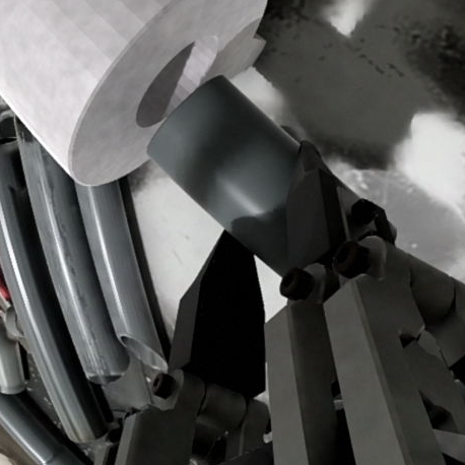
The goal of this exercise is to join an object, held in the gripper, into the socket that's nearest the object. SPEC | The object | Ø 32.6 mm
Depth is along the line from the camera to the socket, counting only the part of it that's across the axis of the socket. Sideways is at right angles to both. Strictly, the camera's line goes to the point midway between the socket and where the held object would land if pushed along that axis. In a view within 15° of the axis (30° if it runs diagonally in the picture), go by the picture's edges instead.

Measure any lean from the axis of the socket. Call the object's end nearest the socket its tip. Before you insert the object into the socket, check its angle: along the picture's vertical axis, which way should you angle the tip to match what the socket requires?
Down
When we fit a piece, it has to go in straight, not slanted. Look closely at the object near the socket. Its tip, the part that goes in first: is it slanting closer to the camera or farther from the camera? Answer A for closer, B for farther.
A
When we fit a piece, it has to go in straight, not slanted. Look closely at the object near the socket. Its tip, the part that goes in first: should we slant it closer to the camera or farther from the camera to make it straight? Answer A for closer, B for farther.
B
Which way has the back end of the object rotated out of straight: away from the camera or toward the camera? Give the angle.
Away from the camera, 5.0°
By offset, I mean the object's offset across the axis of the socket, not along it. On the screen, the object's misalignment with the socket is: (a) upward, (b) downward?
(b) downward
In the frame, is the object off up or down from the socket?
down
